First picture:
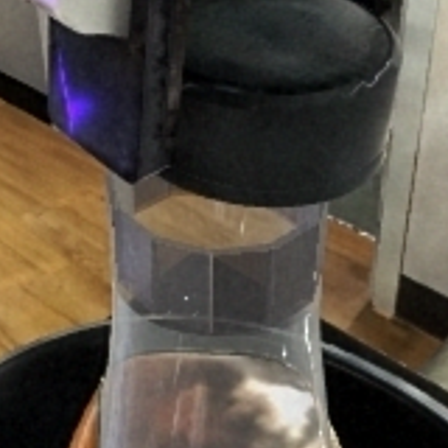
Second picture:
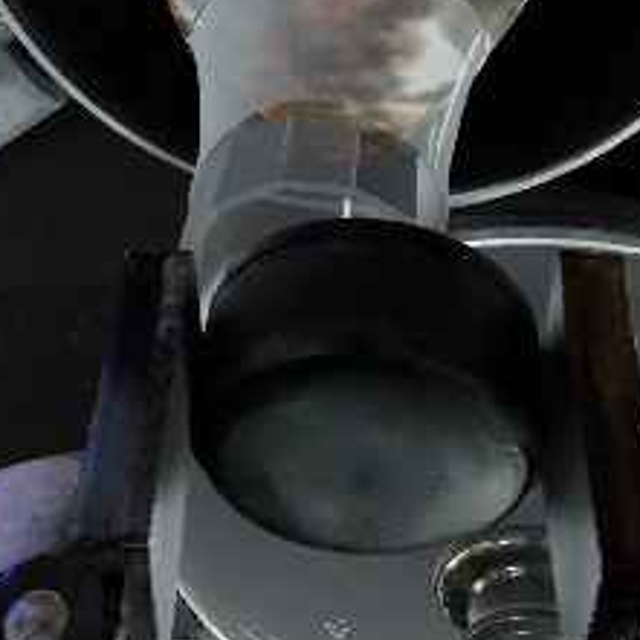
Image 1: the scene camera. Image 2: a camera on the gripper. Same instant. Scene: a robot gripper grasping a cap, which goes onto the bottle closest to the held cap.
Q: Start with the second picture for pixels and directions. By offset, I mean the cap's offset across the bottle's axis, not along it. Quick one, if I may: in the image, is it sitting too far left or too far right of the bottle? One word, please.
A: right
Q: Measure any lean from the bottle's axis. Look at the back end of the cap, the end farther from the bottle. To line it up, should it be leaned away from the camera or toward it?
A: Toward it
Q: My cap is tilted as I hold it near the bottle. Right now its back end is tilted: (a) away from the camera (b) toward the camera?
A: a
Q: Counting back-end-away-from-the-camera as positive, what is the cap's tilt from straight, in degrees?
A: 4 degrees
